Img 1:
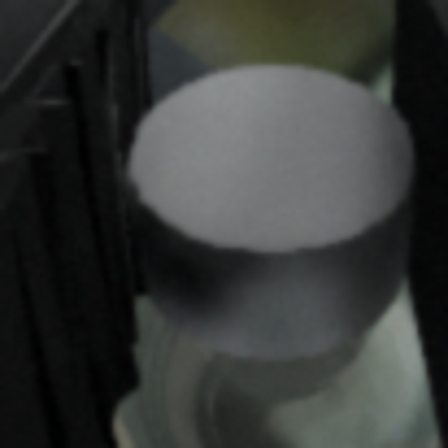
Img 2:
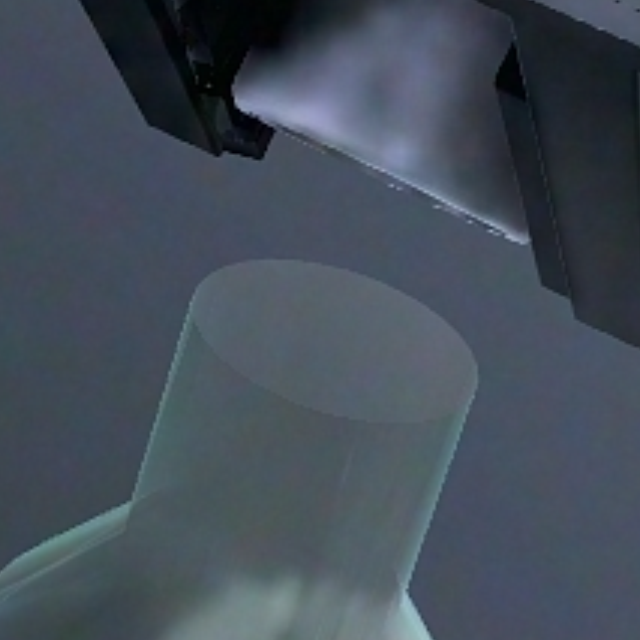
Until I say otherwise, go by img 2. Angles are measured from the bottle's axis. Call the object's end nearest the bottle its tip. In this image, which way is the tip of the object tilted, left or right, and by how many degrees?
Left, 8 degrees
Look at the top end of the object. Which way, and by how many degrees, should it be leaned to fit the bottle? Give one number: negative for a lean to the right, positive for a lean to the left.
+8°
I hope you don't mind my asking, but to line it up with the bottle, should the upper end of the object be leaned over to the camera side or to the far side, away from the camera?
Camera side
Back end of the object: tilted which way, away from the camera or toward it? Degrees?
Away from the camera, 28°
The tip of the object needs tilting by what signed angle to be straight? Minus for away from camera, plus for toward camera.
-28°
